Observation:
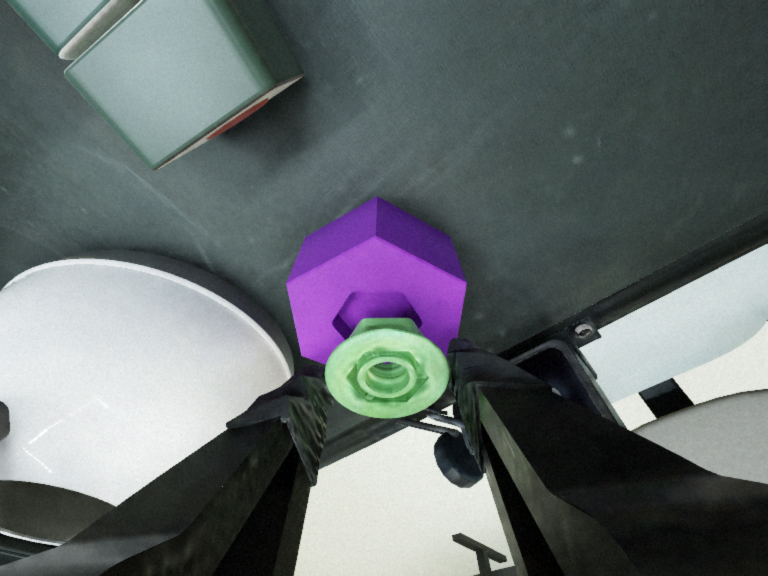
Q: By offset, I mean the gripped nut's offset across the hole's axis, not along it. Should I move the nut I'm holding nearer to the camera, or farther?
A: I should move it nearer.

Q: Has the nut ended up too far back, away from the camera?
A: Yes

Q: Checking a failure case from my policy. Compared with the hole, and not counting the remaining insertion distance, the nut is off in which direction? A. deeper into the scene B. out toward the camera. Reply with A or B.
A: A

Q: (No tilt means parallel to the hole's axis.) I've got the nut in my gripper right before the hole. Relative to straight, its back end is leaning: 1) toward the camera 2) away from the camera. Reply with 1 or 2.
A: 1

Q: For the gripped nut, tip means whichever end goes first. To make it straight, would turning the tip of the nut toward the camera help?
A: Yes

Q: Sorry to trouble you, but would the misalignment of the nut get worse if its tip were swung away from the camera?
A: Yes

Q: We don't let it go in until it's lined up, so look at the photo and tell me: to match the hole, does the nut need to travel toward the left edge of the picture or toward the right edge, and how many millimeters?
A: Toward the left edge, 3.0 mm

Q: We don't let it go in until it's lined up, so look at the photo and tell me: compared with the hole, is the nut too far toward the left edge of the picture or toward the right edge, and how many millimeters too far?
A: Toward the right edge, 3.0 mm
